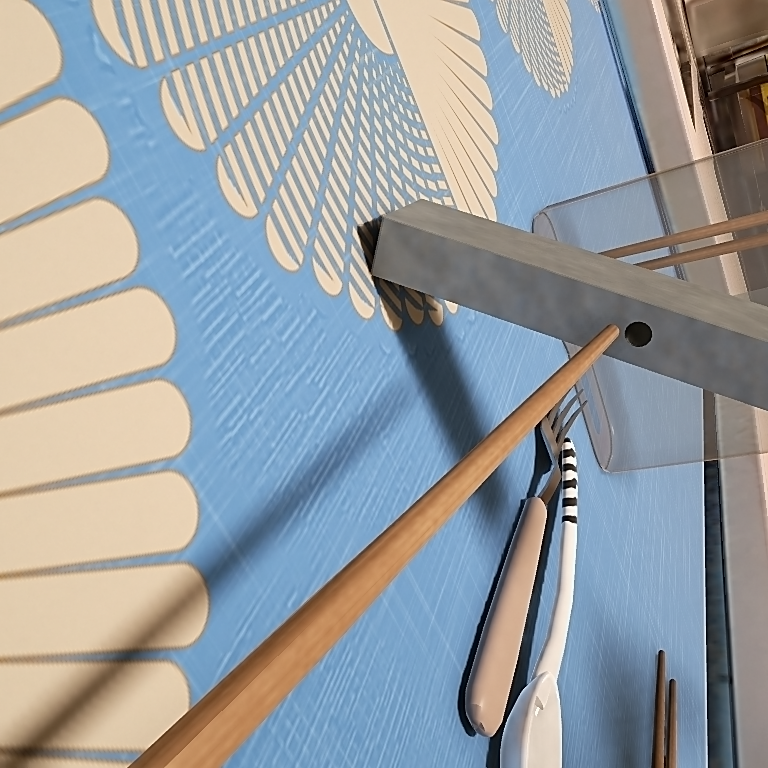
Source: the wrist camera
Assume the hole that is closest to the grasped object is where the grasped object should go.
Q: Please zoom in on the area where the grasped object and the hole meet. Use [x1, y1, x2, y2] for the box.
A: [560, 240, 690, 370]
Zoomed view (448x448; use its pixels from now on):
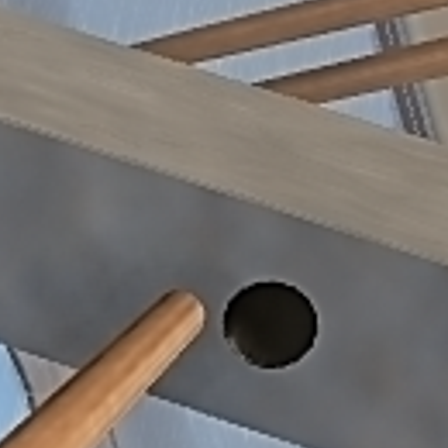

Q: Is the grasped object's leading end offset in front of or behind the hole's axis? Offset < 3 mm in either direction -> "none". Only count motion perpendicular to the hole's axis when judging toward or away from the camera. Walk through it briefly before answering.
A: Leading end at (183, 309), hole at (269, 325)
Gap along the axis ≈ 4.2 mm
Pushed straight in, it lands at (191, 293)
Its miss has a component of 2.7 px toward the viewer
Scale that way ≈ 13.07 px/mm
Offset = 2.7 / 13.07 = 0.2 mm
Answer: none

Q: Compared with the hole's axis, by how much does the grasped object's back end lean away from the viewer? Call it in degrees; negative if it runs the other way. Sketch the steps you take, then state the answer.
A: Leading end at (183, 309)
10 mm back along its center line: (137, 356)
If it were straight, that would be at (164, 351)
The difference has a component of 15.1 px away from the viewer
At about 13.63 px/mm, that's 15.1 / 13.63 = 1.1 mm
Its back end leans asin(1.1 / 10) = 6° that way, so its leading end points toward the viewer
Answer: 6

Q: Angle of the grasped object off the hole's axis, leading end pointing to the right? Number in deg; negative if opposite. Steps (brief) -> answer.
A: Leading end at (183, 309)
10 mm back along its center line: (137, 356)
If it were straight, that would be at (164, 351)
The difference has a component of 23.7 px to the left
At about 14.66 px/mm, that's 23.7 / 14.66 = 1.6 mm
Its back end leans asin(1.6 / 10) = 9° that way, so its leading end points to the right
Answer: 9
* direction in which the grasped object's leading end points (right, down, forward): [0.54, -0.38, 0.76]
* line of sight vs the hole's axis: 18 degrees
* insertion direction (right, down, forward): [0.37, -0.35, 0.86]
